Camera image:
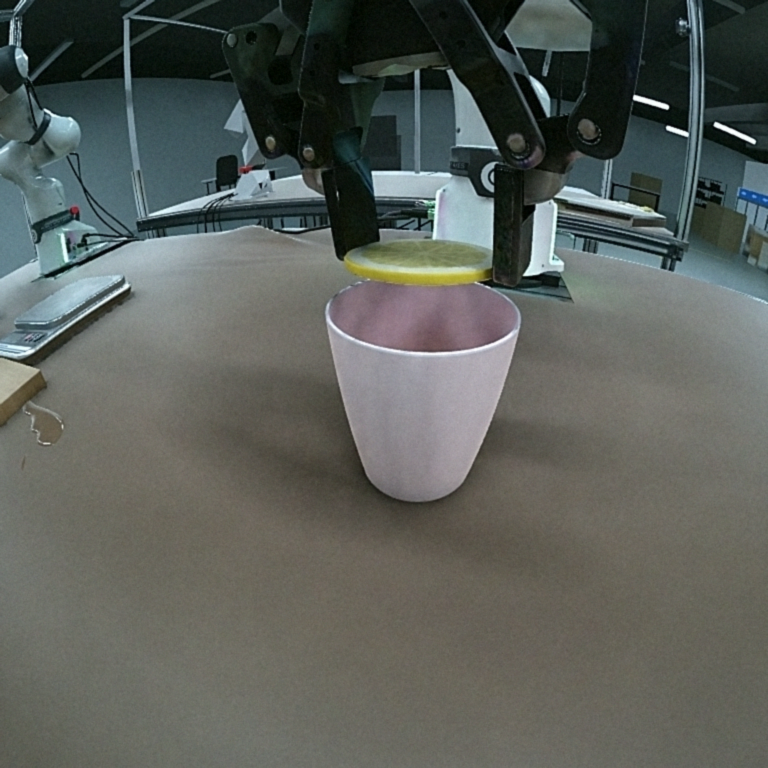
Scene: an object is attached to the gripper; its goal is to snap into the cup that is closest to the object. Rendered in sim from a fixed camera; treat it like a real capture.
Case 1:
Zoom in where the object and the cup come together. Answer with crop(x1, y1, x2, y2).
crop(190, 150, 590, 550)
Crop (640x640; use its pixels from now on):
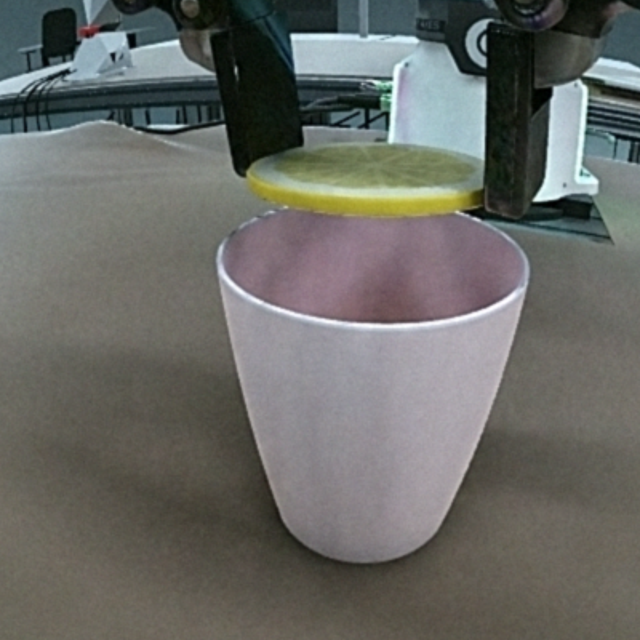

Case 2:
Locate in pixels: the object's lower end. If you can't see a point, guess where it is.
(374, 180)

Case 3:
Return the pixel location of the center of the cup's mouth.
(373, 247)

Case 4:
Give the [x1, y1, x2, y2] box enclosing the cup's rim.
[222, 198, 524, 323]

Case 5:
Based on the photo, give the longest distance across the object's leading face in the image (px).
254 px

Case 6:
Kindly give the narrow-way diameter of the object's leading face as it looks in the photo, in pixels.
63 px

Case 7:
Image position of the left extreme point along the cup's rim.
(225, 244)

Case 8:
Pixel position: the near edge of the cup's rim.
(371, 324)

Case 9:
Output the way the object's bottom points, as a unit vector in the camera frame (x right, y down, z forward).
[0.03, 0.84, 0.54]

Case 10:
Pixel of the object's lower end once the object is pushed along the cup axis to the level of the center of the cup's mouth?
(372, 246)

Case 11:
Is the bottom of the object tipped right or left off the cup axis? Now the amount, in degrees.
right, 1 degree

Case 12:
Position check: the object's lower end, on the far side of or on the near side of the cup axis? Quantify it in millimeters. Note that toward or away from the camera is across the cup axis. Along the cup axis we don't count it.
far side, 0.7 mm

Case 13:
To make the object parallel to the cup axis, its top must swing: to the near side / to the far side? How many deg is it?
near side, 3 degrees

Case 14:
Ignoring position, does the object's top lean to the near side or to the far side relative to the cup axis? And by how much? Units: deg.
far side, 3 degrees
